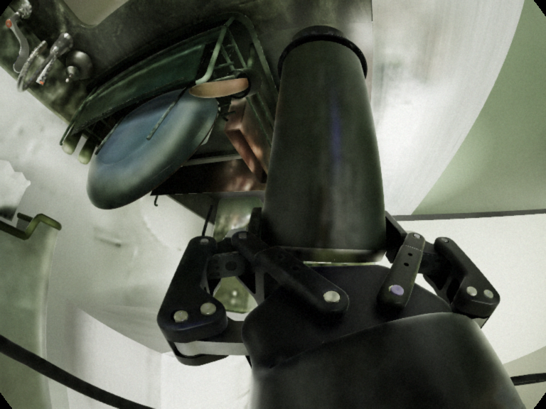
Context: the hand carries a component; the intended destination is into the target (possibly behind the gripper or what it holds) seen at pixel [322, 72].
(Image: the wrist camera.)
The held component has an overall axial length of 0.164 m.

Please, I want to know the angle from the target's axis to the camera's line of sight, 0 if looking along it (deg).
35°
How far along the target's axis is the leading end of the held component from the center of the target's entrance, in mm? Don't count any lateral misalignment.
9.4 mm
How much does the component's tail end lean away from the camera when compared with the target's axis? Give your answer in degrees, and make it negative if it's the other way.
+11
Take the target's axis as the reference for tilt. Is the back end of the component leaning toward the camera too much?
No
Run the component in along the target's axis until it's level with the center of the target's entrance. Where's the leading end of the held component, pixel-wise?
(321, 64)
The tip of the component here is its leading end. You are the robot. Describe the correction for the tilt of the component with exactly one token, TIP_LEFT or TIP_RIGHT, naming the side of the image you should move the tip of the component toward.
TIP_LEFT
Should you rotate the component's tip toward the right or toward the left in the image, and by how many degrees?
Toward the left, 2°
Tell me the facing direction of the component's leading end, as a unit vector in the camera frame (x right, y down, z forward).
[0.07, -0.98, 0.19]
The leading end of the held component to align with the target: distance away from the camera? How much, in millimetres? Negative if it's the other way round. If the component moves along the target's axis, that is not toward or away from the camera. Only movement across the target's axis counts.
+9.0
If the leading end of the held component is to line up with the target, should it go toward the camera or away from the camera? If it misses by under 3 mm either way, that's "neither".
away
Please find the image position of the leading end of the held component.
(322, 70)
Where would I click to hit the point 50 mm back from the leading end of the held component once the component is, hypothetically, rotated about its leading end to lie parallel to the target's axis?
(325, 106)
